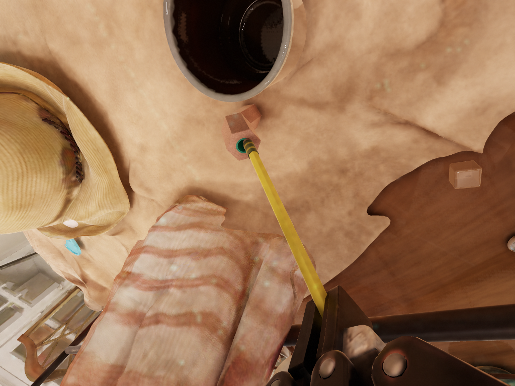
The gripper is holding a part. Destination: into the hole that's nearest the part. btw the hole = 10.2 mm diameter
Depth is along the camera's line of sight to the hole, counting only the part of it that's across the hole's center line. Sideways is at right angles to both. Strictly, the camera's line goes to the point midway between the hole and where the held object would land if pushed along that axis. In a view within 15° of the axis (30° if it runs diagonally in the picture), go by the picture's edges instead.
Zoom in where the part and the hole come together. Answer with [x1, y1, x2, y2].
[190, 100, 290, 200]
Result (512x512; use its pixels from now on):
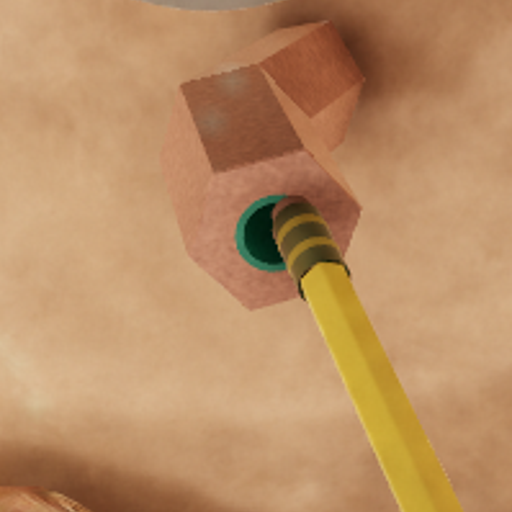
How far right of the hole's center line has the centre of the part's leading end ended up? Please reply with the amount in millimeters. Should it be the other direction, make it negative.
3
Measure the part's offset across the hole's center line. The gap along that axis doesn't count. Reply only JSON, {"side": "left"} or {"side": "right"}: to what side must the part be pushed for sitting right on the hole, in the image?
{"side": "left"}
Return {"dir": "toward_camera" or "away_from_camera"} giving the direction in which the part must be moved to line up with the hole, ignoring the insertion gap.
{"dir": "away_from_camera"}
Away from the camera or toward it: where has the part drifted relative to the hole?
Toward it
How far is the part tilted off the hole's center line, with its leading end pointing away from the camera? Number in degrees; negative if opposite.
-11.3
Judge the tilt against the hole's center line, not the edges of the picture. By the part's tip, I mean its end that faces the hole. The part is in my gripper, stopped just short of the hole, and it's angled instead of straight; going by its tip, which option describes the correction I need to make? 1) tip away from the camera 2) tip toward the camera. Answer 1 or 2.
1
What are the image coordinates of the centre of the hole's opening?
[276, 233]
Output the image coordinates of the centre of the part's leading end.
[290, 209]
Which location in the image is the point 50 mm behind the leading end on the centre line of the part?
[400, 444]
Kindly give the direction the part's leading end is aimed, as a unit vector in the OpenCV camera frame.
[-0.30, -0.72, 0.63]
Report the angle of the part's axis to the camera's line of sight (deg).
38.5 degrees
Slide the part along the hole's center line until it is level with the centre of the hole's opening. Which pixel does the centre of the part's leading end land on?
[288, 206]
